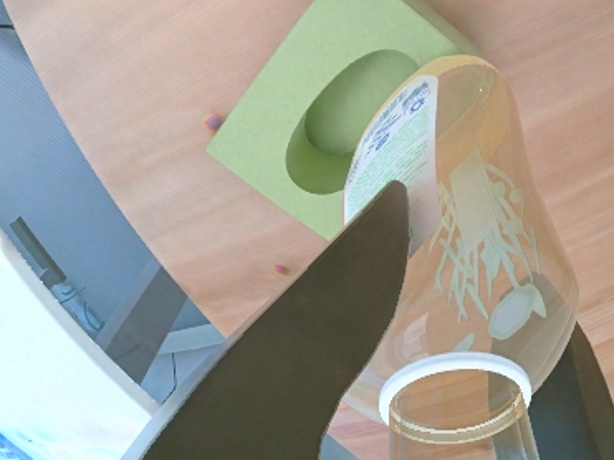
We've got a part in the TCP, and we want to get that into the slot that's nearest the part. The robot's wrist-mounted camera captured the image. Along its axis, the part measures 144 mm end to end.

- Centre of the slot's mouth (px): (351, 127)
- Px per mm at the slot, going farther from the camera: 2.2
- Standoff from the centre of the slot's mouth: 5.4 mm
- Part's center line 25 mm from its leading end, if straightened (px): (422, 155)
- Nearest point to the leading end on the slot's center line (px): (349, 132)
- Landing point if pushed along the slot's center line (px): (421, 122)

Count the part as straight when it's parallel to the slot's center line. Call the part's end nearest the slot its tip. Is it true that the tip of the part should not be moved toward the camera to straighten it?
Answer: No

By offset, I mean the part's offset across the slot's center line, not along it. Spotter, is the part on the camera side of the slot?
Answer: Yes

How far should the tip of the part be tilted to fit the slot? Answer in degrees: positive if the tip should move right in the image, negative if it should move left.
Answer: +2°

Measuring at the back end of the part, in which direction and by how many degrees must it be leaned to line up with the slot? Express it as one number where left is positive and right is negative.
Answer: +2°
